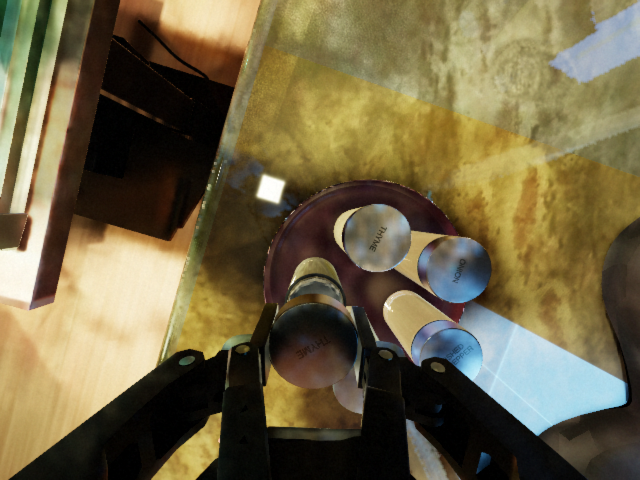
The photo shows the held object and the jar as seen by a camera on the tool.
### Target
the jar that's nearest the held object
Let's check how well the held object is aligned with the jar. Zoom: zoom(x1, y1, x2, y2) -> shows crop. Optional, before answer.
zoom(250, 240, 410, 400)
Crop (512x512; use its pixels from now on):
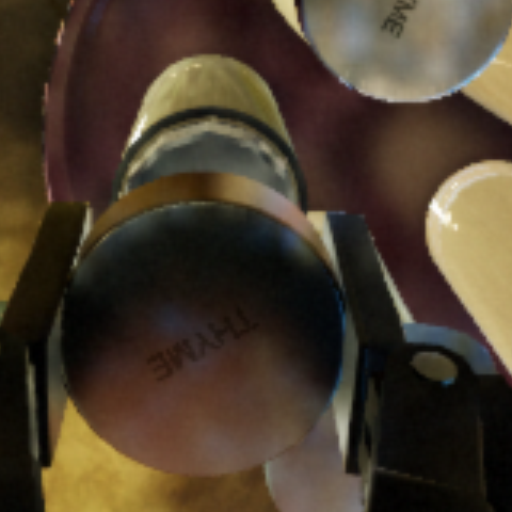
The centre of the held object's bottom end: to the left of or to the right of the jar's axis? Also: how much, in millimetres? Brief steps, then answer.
Leading end at (203, 300), jar at (209, 222)
Gap along the axis ≈ 35.8 mm
Pushed straight on, it lands at (204, 222)
Its miss has a component of 4.8 px left
Scale that way ≈ 4.89 px/mm
Offset = 4.8 / 4.89 = 1.0 mm
So: Left, 1.0 mm
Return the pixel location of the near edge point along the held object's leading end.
(204, 169)
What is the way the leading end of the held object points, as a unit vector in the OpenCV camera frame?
[0.00, -0.10, 0.99]
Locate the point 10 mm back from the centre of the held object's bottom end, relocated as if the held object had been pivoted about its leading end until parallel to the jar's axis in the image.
(203, 330)
